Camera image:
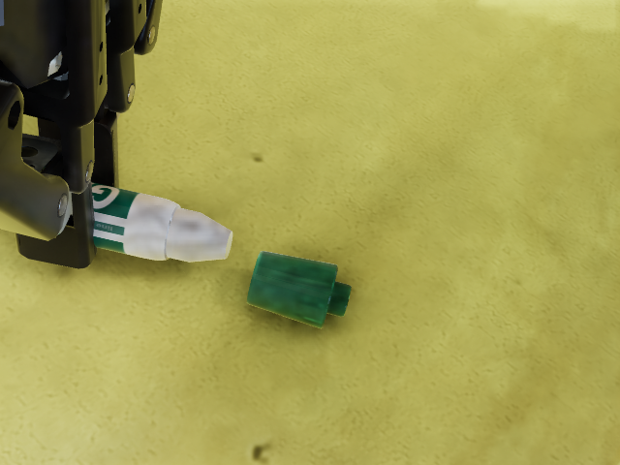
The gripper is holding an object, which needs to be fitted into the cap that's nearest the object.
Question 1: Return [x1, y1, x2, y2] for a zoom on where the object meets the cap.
[60, 130, 290, 360]
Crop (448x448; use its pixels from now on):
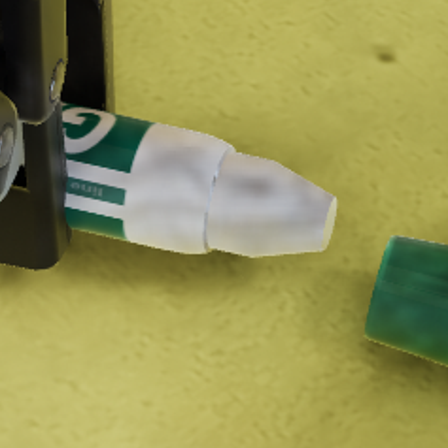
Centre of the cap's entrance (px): (378, 286)
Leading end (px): (329, 223)
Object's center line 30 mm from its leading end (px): (130, 179)
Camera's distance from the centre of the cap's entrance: 28.3 cm
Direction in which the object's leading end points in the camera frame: [0.97, 0.22, -0.08]
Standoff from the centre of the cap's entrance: 8.5 mm
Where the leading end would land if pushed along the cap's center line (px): (386, 238)
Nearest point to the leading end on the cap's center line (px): (322, 271)

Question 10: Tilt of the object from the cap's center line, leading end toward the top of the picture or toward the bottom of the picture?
Up

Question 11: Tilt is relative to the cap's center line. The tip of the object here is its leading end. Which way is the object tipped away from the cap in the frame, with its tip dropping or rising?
rising

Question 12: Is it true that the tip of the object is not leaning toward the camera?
No

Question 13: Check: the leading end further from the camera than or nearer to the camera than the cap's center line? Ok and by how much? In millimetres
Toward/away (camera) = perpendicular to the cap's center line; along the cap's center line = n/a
Hard to tell from this view: probably between 12.0 mm nearer and 4.0 mm further. A closer look or another angle would help.
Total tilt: 3.5°
